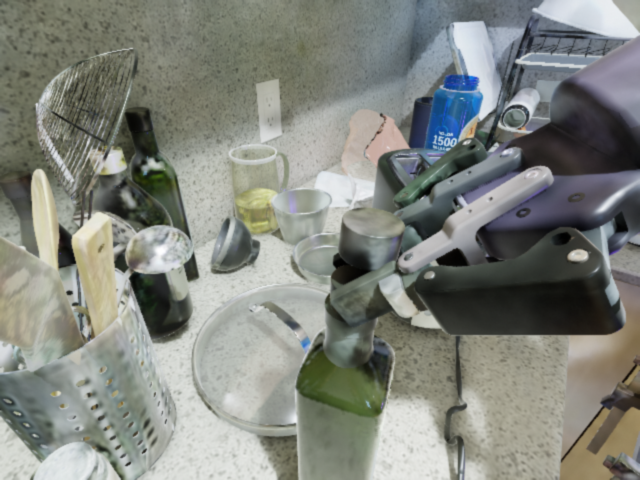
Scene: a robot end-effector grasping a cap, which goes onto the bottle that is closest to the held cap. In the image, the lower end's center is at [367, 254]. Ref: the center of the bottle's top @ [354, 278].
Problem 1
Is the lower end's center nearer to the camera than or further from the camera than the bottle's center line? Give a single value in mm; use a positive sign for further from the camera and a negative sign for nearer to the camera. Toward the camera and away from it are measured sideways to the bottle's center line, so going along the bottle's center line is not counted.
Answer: 2
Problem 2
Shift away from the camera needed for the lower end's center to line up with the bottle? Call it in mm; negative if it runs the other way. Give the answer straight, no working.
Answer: -2
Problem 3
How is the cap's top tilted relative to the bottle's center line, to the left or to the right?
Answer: right
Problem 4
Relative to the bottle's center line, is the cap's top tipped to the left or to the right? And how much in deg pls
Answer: 4.5 deg right
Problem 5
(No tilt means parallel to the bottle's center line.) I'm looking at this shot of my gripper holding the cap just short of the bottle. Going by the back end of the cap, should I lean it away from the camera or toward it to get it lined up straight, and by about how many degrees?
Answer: Toward the camera, 3.1°
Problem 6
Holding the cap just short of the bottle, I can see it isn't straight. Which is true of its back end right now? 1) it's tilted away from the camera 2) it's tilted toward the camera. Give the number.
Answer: 1
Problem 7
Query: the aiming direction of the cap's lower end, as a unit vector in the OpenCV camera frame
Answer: [-0.10, 0.85, 0.51]
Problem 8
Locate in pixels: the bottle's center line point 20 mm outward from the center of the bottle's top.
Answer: [356, 247]
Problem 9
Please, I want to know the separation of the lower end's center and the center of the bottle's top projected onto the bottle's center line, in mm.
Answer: 15
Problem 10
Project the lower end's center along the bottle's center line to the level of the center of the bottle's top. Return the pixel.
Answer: [364, 277]
